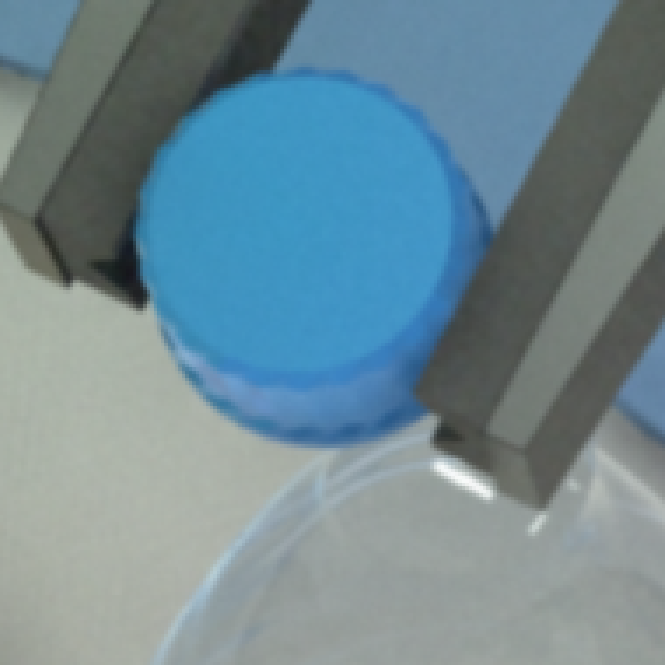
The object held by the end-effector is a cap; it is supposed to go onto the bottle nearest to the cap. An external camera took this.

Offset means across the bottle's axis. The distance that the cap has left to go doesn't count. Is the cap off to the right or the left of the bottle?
It's off to the left.

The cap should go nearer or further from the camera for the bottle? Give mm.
Nearer, 14.3 mm.

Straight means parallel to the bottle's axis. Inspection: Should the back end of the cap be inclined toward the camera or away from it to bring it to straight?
The back end should be inclined 15.8° away from the camera.

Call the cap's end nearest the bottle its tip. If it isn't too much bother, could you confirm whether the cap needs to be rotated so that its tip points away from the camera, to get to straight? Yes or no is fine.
No

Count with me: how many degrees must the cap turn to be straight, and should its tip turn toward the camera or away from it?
15.8 degrees, toward the camera.

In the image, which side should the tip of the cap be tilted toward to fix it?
Left
